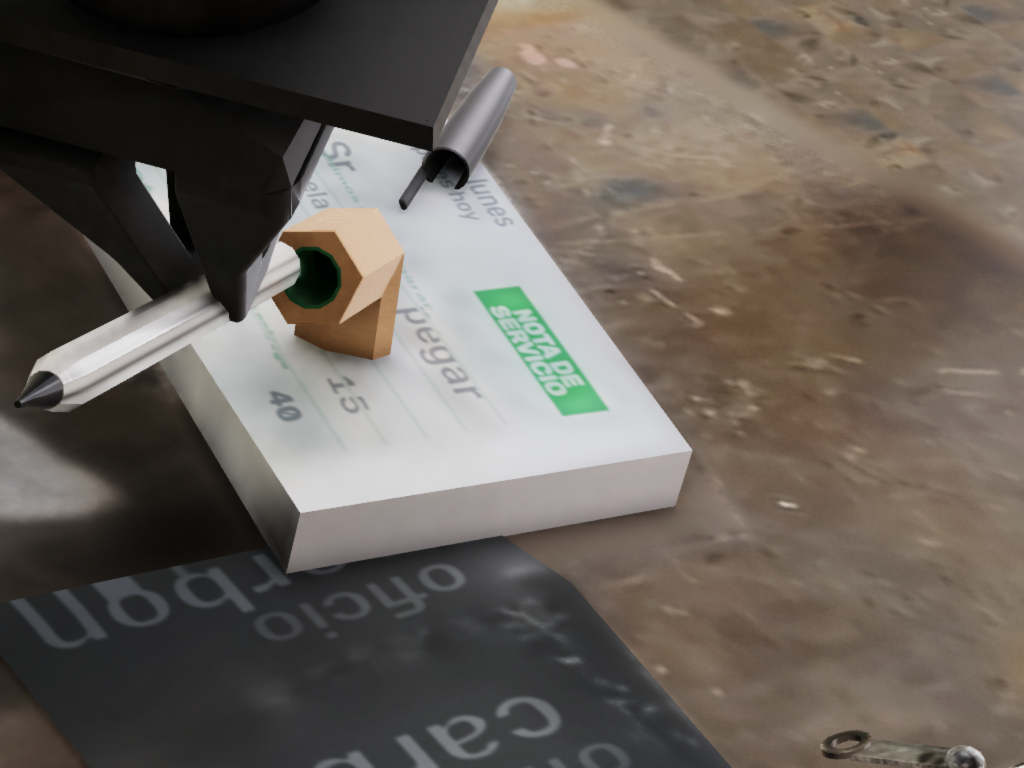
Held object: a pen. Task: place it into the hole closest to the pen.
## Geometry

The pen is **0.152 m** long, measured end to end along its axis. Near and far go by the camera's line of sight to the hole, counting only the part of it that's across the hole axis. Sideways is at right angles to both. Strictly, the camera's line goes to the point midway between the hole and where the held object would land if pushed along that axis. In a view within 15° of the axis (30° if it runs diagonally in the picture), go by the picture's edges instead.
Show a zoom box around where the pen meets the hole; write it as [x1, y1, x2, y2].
[210, 210, 380, 380]
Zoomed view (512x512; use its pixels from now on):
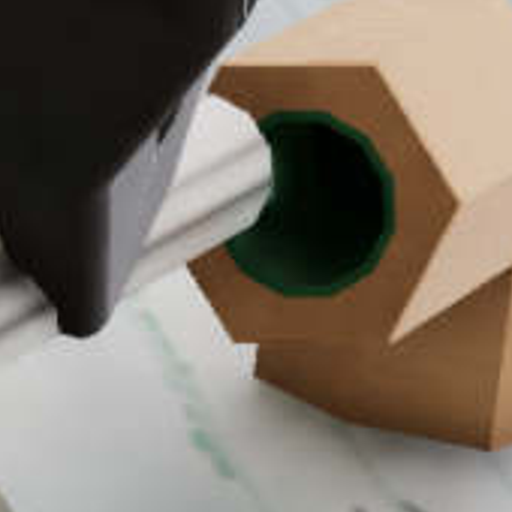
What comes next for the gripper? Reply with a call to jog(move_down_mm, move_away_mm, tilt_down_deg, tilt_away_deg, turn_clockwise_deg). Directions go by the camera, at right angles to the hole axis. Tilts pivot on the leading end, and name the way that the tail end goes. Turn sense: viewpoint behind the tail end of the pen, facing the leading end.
jog(5.4, -2.7, 0, 0, 0)
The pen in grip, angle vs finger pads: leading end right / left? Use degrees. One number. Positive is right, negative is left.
0
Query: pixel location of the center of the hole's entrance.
(303, 204)
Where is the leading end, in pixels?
(199, 169)
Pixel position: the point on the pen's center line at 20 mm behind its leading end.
(116, 213)
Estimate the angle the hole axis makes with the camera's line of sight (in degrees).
17
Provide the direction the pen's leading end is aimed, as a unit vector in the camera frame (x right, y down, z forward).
[0.20, -0.17, 0.96]
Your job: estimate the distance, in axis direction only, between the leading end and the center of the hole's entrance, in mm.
7.8
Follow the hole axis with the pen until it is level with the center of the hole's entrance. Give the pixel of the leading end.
(230, 152)
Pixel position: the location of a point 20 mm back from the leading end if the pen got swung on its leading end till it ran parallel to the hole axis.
(115, 214)
